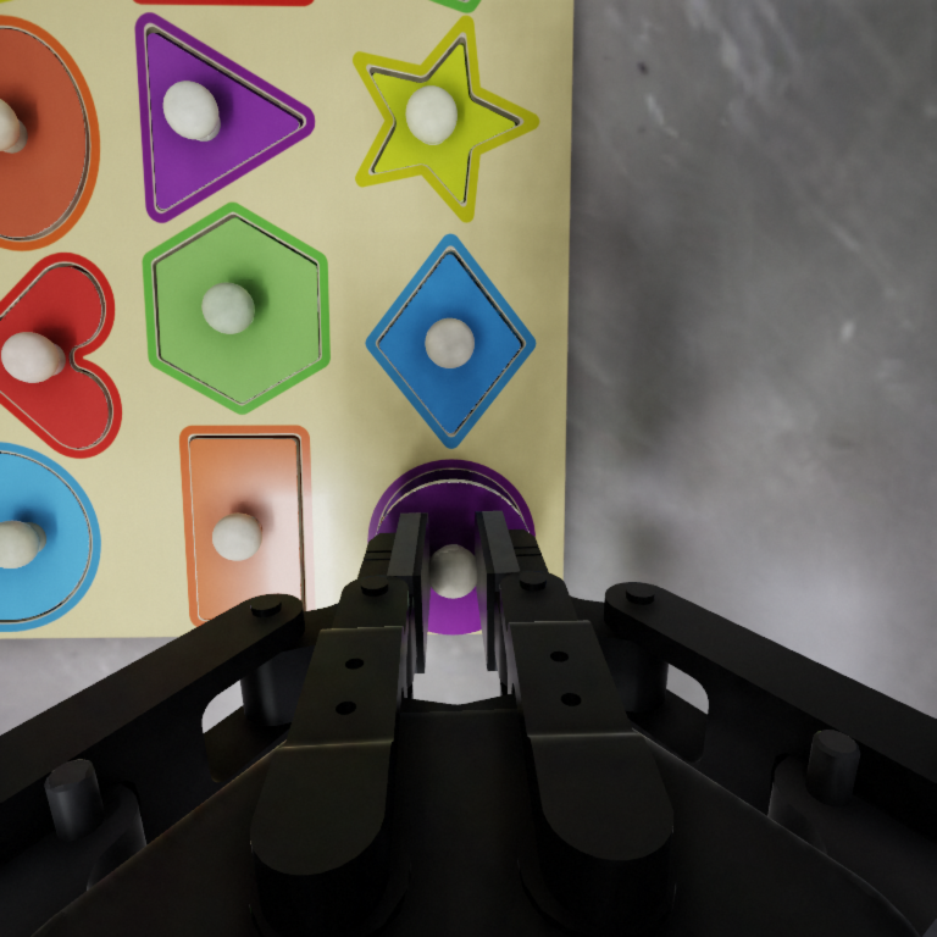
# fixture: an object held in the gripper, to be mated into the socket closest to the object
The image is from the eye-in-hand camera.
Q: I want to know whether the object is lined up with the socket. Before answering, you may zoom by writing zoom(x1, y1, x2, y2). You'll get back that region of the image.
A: zoom(270, 410, 540, 680)
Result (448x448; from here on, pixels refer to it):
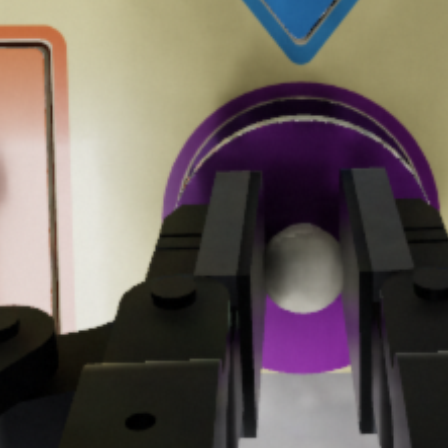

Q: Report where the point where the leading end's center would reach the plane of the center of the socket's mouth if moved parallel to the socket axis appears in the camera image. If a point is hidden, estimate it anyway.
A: [303, 218]

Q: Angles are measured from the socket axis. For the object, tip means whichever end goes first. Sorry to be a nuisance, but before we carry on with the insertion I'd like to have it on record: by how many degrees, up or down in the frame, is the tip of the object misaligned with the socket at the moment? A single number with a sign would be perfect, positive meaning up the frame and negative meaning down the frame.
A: +5.3°

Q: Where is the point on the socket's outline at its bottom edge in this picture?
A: [301, 340]

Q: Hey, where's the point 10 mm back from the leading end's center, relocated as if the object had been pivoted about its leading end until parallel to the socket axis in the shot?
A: [303, 260]

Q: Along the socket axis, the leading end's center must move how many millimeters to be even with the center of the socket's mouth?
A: Hard to tell when looking along the axis: probably 11 to 30 mm. A side view would help.

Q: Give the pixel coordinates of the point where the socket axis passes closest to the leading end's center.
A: [301, 245]

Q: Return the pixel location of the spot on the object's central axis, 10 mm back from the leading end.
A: [303, 266]

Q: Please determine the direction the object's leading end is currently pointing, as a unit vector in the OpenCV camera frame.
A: [-0.02, -0.22, 0.98]

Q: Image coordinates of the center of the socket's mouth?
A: [301, 220]

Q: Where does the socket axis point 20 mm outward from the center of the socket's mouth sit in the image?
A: [301, 251]

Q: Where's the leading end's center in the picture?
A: [303, 243]

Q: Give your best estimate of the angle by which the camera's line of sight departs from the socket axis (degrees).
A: 13.9 degrees

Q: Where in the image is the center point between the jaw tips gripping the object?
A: [302, 249]
